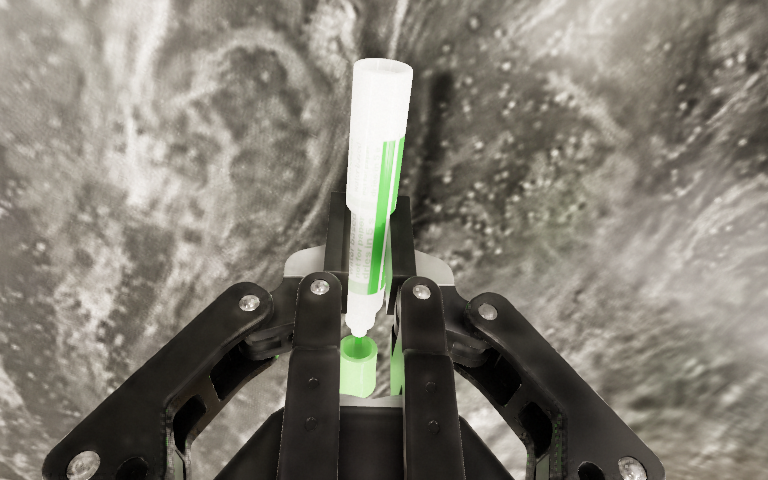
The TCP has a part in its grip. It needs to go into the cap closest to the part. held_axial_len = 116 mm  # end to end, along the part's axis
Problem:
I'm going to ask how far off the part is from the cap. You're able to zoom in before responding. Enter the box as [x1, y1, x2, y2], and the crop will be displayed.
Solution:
[300, 280, 420, 400]
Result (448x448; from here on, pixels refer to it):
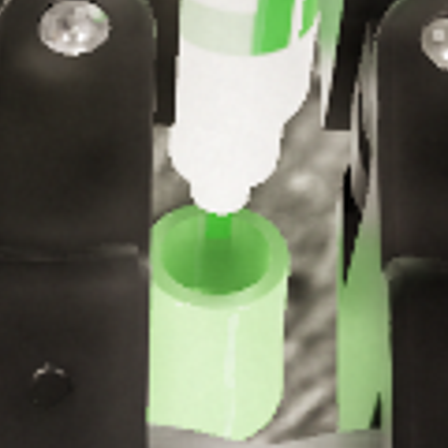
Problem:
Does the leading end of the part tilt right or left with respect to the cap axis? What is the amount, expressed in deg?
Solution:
1° left
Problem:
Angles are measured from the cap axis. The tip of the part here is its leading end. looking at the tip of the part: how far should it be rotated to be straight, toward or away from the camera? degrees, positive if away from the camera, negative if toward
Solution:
-5°
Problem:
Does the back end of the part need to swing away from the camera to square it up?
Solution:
Yes
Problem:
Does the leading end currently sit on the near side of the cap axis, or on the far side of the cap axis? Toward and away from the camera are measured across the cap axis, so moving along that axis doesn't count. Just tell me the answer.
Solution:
Far side
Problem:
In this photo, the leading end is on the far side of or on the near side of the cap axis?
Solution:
Far side
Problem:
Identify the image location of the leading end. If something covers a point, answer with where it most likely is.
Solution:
(217, 228)
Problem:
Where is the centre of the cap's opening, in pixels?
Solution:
(215, 253)
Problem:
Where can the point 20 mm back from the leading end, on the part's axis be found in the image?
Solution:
(228, 105)
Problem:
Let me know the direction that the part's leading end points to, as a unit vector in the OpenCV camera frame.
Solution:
[-0.10, 0.80, 0.59]
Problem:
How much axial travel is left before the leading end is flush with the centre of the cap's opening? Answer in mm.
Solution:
1.5 mm
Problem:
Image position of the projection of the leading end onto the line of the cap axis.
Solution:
(216, 244)
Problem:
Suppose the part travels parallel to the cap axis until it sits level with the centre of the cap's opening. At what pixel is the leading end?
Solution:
(216, 237)
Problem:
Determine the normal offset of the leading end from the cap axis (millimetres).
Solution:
2.5
